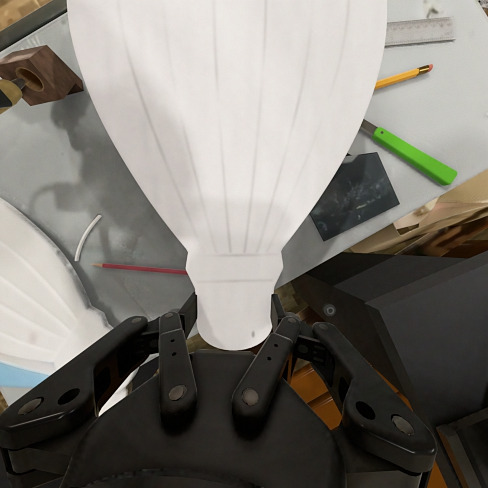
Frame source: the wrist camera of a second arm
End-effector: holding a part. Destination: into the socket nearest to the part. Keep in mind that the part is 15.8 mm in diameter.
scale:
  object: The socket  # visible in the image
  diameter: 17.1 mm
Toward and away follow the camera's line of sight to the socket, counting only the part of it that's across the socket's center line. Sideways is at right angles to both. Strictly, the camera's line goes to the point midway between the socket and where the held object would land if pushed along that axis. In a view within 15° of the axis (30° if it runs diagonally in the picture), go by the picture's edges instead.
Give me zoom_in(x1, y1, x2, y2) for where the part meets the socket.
zoom_in(0, 30, 100, 130)
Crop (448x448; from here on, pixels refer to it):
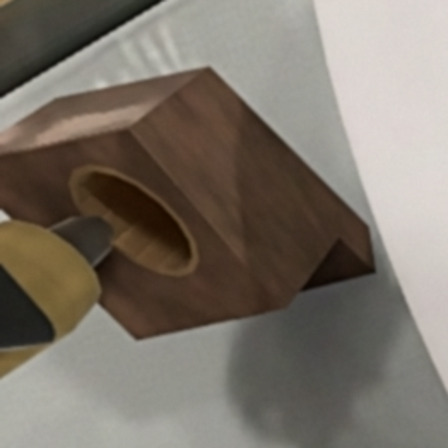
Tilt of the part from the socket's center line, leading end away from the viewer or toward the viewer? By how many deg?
Toward, 8°
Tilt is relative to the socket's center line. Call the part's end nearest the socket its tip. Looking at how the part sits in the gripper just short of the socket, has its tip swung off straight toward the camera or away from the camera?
Its tip has swung 8° toward the camera.
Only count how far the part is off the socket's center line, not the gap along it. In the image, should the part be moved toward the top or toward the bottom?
Bottom
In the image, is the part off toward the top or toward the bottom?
Top
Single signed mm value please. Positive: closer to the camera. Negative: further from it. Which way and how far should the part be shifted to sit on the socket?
2.6
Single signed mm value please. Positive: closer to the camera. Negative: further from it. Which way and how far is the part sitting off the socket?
-2.6
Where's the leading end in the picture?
(103, 225)
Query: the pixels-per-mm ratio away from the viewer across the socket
3.6
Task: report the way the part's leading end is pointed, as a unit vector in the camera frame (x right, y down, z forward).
[-0.07, -0.88, 0.47]
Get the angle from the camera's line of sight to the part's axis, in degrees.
42°
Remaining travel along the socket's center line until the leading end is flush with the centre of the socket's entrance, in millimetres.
5.5 mm
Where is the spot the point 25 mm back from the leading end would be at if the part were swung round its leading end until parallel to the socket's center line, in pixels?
(52, 269)
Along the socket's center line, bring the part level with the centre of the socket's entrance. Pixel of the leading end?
(113, 216)
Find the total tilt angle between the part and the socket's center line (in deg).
8°
